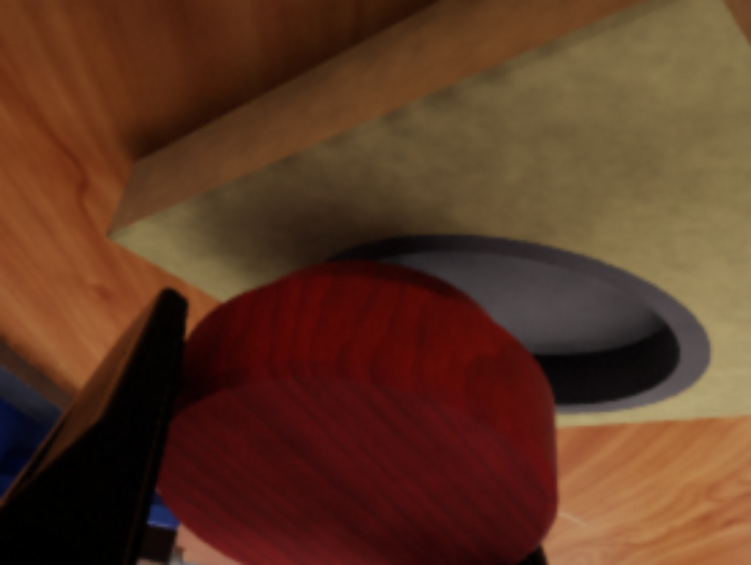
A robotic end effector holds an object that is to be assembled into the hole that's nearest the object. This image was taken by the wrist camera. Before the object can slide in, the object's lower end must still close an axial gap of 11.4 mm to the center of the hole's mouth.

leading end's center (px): (372, 360)
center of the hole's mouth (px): (498, 341)
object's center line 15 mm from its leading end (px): (360, 432)
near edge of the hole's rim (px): (528, 259)
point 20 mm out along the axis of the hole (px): (480, 446)
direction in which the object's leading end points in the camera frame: [0.10, -0.71, 0.70]
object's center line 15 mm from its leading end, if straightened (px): (352, 445)
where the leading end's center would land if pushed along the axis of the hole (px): (386, 300)

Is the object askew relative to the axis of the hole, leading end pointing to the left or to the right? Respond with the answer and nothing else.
left

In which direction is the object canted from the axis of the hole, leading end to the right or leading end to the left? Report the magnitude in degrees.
4 degrees left

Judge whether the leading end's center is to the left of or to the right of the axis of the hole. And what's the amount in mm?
21 mm left

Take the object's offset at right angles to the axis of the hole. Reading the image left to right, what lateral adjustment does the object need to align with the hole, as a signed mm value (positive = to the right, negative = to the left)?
+21 mm

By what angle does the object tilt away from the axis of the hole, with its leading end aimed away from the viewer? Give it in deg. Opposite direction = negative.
20

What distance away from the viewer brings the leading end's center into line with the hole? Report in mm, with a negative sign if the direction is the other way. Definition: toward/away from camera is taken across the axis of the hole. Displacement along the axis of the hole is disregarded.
8

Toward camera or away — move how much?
8 mm away from the camera.
